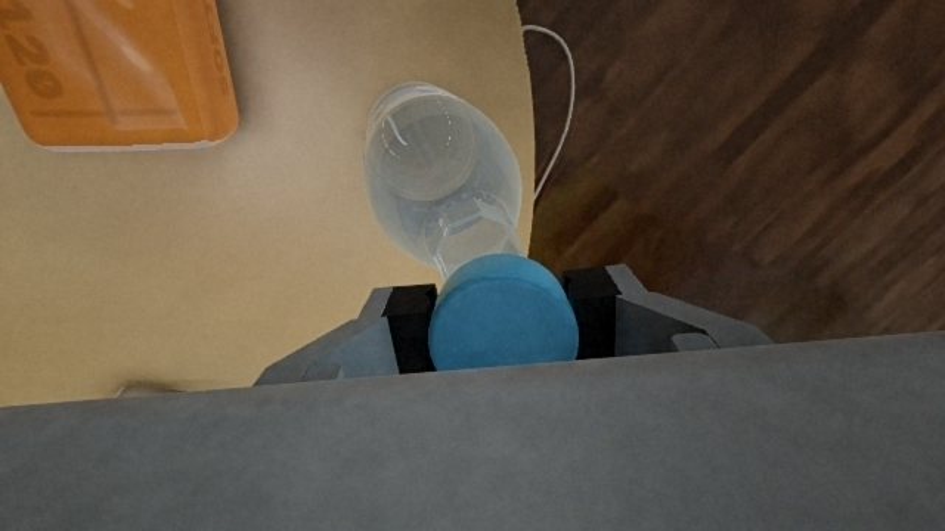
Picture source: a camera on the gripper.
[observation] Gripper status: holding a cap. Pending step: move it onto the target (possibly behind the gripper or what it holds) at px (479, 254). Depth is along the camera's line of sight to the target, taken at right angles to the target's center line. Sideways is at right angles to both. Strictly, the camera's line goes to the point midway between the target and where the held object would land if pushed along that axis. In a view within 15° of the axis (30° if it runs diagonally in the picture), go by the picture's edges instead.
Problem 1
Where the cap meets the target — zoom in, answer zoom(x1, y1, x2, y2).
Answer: zoom(390, 160, 650, 420)
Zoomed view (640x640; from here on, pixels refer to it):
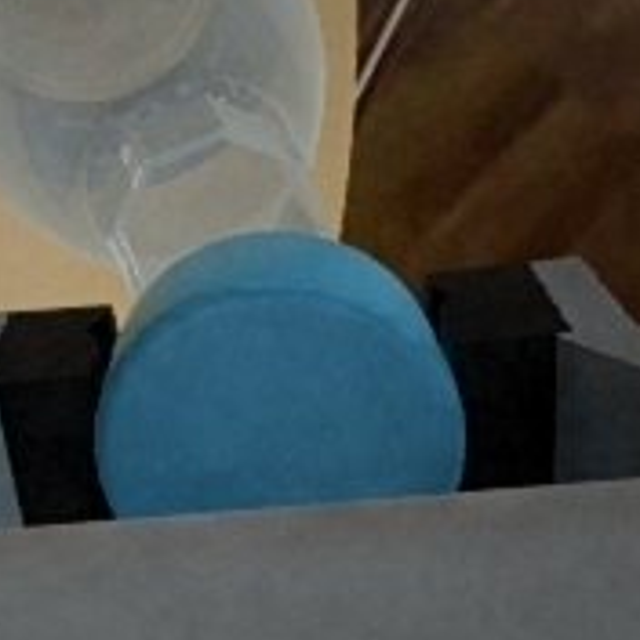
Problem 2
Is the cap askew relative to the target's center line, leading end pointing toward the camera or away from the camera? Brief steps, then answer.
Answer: If it were straight, the cap would be seen about 36° from end-on
It's seen about 24° from end-on
Its back end leans 36 - 24 = 12° toward the camera, so its leading end points away from the camera
=> away
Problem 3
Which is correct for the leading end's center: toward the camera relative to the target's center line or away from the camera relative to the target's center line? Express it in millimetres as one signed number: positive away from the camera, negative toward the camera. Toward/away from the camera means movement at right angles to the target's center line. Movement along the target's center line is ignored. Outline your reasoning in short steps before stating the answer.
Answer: Leading end at (274, 380), target at (220, 234)
Gap along the axis ≈ 23.7 mm
Pushed straight on, it lands at (221, 272)
Its miss has a component of 34.4 px away from the camera
Scale that way ≈ 7.69 px/mm
Offset = 34.4 / 7.69 = 4.5 mm
=> 4.5
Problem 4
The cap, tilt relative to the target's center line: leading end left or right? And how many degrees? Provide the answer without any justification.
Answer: right, 9°
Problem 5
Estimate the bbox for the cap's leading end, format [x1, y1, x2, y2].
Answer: [113, 226, 436, 521]
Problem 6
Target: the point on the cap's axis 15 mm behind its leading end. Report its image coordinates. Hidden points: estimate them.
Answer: (278, 456)
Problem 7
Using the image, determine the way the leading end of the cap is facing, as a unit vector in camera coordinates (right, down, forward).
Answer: [0.04, -0.31, 0.95]
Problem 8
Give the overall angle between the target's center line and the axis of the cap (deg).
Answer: 16°
